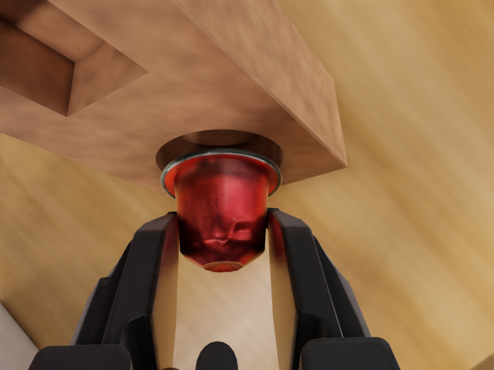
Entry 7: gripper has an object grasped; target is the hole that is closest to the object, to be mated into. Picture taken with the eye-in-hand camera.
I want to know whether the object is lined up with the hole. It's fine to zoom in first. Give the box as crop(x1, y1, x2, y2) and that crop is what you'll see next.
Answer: crop(100, 20, 360, 280)
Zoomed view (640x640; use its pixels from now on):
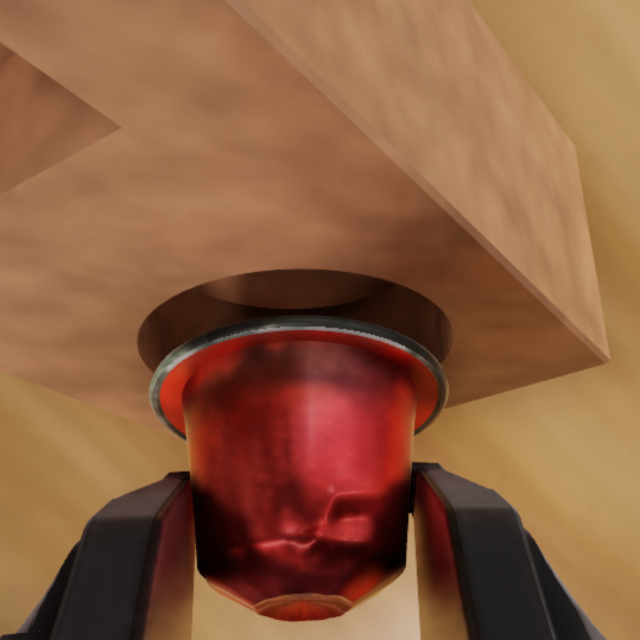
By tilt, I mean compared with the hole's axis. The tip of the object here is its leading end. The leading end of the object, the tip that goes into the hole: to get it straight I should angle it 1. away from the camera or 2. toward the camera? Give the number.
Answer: 2
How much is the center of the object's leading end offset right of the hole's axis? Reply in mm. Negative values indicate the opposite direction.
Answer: 0
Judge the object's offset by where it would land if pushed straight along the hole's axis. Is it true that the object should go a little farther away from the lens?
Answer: No
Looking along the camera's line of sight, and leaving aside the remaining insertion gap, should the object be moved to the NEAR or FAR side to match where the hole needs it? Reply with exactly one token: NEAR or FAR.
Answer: NEAR
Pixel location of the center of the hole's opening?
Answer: (297, 349)
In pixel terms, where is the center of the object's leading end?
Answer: (300, 393)
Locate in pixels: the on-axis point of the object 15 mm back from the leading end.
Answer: (302, 504)
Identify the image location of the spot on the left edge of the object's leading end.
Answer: (151, 396)
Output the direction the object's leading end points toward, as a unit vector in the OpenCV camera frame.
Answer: [-0.05, -0.88, 0.47]
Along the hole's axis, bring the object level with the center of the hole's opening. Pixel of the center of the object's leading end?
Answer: (299, 360)
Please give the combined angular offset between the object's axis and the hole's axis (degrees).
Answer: 6
